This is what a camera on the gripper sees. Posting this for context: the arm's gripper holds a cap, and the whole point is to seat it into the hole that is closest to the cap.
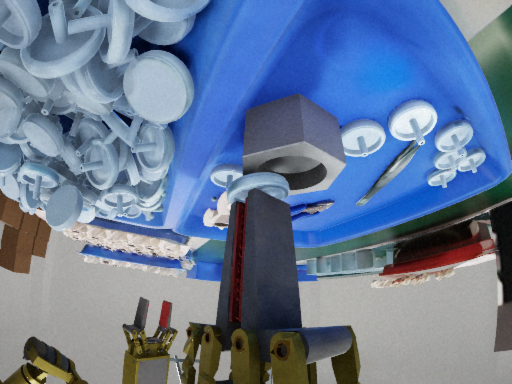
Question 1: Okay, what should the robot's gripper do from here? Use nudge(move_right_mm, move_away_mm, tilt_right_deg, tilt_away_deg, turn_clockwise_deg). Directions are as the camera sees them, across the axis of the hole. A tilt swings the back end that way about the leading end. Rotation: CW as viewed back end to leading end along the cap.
nudge(17.7, -2.0, -10, -1, 0)

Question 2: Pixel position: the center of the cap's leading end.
[257, 186]

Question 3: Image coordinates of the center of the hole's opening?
[291, 175]

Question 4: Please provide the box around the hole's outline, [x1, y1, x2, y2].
[255, 155, 326, 190]

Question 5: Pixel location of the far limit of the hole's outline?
[289, 190]

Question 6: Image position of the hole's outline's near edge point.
[294, 155]

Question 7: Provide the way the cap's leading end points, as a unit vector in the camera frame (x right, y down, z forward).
[-0.13, -0.91, 0.39]

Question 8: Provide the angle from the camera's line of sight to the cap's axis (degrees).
66

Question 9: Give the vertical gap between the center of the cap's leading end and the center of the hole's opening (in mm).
5

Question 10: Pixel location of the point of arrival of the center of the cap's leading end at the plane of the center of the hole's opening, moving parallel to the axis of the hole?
[257, 177]
